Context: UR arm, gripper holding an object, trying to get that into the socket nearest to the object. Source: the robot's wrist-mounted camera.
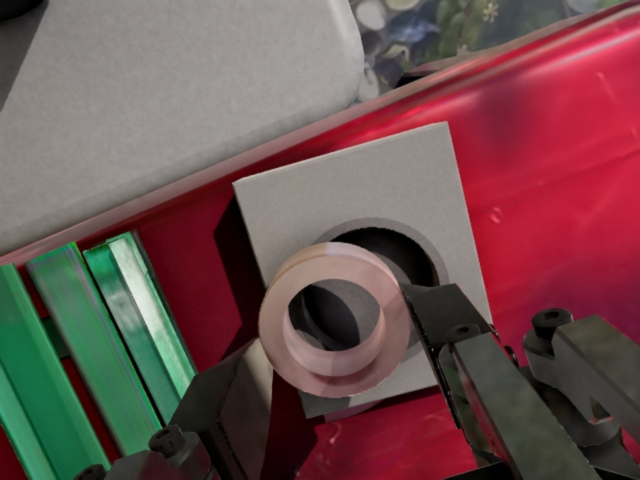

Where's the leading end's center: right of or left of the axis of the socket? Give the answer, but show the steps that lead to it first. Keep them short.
Leading end at x=334, y=308, socket at x=370, y=295
Gap along the axis ≈ 9.5 mm
Pushed straight in, it lands at x=333, y=298
Its miss has a component of 37.5 px left
Scale that way ≈ 3.06 px/mm
Offset = 37.5 / 3.06 = 12.3 mm
Answer: Left
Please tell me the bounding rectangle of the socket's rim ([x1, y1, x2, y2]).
[301, 227, 440, 360]
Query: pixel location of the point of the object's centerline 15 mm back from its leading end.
x=333, y=326
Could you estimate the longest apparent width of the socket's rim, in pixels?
139 px
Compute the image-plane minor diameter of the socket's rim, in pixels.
132 px
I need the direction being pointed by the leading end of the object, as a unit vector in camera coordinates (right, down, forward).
[0.03, -0.20, 0.98]
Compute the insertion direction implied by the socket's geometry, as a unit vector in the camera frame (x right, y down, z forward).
[0.00, -0.20, 0.98]
